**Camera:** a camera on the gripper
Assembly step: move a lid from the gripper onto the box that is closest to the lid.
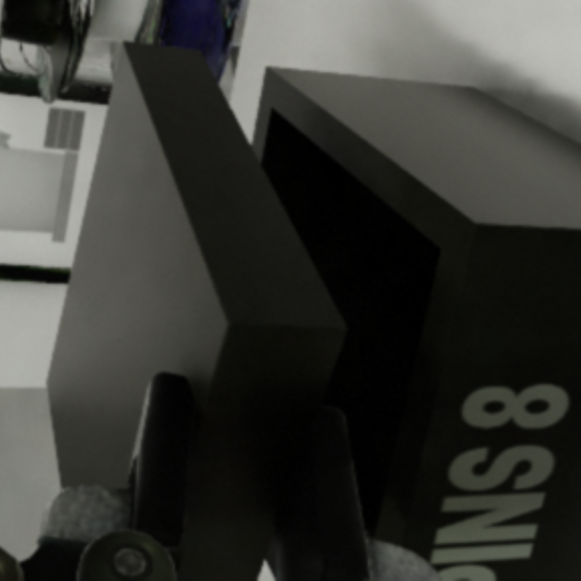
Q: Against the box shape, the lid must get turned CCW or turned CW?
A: CCW
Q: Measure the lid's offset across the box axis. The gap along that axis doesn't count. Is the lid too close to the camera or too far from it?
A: Too far
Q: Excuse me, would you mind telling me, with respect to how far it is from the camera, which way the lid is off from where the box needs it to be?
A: Too far from the camera
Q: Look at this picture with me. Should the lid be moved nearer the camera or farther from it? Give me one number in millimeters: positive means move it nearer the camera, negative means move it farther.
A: +6 mm
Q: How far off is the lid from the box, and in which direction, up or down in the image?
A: 2 mm down
